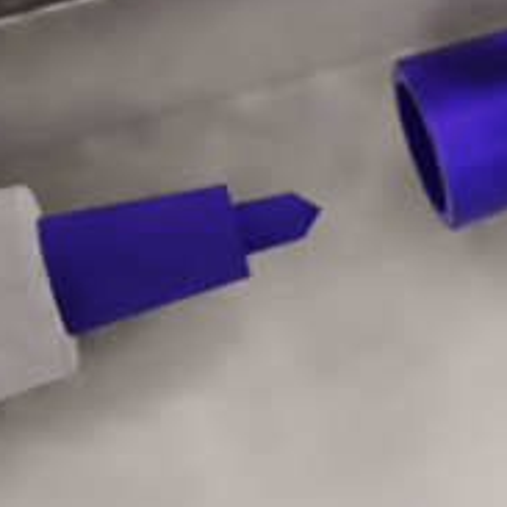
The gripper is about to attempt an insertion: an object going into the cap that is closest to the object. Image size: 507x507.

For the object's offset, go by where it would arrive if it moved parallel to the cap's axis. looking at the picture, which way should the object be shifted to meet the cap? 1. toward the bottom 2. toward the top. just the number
2
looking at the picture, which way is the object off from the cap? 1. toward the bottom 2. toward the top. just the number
1
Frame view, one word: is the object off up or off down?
down
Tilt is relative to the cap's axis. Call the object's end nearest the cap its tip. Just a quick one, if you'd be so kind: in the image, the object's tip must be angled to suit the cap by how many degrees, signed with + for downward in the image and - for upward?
-4°
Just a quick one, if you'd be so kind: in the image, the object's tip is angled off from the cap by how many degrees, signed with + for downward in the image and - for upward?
+4°
